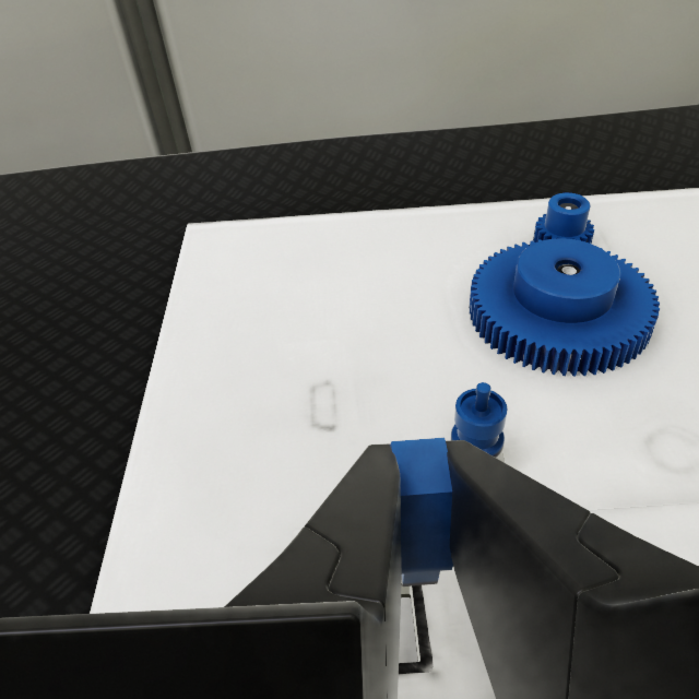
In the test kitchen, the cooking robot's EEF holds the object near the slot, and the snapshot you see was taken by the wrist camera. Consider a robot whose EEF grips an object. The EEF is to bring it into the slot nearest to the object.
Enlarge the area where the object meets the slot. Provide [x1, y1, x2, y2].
[200, 360, 530, 690]
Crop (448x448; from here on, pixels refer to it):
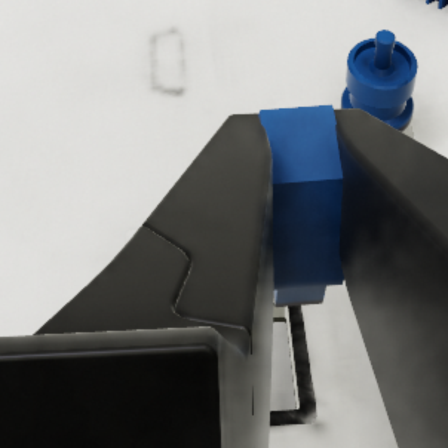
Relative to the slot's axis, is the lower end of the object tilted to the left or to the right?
left
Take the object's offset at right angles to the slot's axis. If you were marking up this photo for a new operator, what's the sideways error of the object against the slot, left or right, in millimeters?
Right, 2.7 mm
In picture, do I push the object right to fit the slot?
No
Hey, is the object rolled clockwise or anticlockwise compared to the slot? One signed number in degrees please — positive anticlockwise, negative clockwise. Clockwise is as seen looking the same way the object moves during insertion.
+2
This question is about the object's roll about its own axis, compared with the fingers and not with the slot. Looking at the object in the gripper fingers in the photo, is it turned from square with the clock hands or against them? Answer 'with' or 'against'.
against
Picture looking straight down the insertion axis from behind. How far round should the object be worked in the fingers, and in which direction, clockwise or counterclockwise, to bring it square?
2° clockwise
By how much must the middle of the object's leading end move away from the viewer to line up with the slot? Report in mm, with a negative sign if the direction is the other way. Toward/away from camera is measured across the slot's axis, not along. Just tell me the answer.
+0.1
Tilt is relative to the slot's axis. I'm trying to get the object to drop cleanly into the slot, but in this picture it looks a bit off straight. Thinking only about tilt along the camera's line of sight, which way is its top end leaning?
Toward the camera
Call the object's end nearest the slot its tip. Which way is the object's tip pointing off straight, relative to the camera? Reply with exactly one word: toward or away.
away
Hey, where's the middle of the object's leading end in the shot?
(289, 239)
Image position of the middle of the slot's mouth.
(270, 350)
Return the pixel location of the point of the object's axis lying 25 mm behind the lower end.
(301, 150)
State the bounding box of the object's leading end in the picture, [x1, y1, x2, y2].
[259, 177, 323, 307]
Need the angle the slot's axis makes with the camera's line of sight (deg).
24°
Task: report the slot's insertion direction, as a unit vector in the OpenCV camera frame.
[0.05, 0.72, 0.69]
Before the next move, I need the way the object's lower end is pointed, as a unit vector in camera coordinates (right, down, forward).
[0.02, 0.64, 0.77]
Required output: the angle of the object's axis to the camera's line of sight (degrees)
24°
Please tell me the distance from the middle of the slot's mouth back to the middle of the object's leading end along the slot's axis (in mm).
35.2 mm
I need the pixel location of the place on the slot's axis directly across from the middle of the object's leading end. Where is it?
(269, 238)
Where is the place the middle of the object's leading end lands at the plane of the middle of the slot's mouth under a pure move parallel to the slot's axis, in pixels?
(287, 351)
